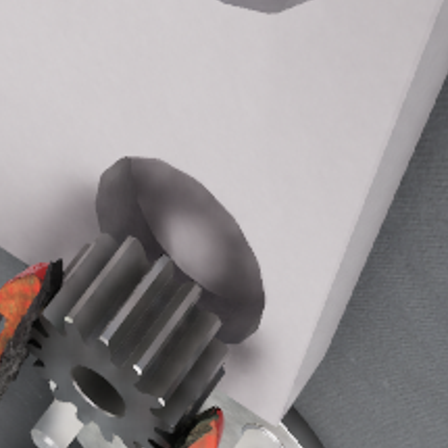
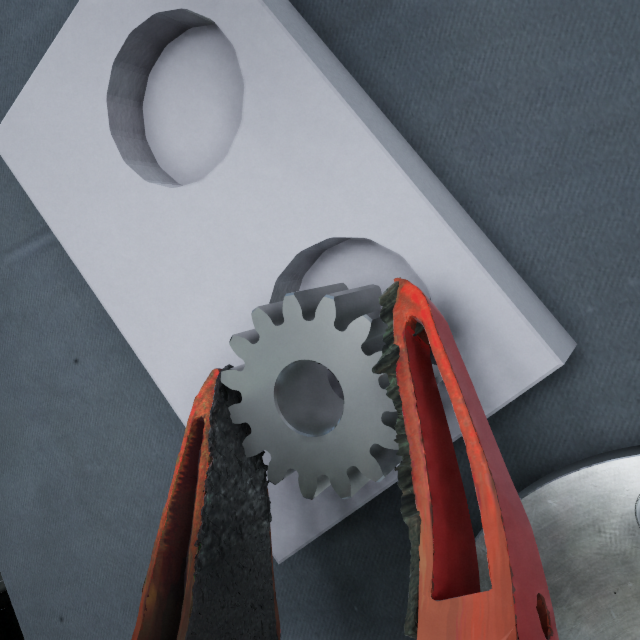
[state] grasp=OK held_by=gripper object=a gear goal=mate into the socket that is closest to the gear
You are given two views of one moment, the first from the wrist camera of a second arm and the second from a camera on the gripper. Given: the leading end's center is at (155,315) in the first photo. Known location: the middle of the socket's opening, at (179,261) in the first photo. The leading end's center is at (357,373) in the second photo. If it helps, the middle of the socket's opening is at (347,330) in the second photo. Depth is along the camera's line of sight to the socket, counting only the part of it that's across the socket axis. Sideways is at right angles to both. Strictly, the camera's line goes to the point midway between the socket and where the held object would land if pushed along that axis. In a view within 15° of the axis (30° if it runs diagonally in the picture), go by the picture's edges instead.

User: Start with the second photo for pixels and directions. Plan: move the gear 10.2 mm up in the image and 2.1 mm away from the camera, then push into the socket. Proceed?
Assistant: Yes. It's already straight, so go ahead.

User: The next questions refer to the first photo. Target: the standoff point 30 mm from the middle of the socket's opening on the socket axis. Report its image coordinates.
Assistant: (107,355)

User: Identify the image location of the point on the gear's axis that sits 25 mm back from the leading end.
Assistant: (98,391)

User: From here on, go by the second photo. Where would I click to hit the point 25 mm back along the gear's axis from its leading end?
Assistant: (308,398)

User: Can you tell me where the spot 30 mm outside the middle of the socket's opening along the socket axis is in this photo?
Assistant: (287,350)

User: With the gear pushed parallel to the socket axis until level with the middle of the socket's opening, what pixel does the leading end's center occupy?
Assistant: (370,366)

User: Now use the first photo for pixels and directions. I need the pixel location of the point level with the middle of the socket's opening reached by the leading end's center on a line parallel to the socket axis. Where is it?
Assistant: (173,291)
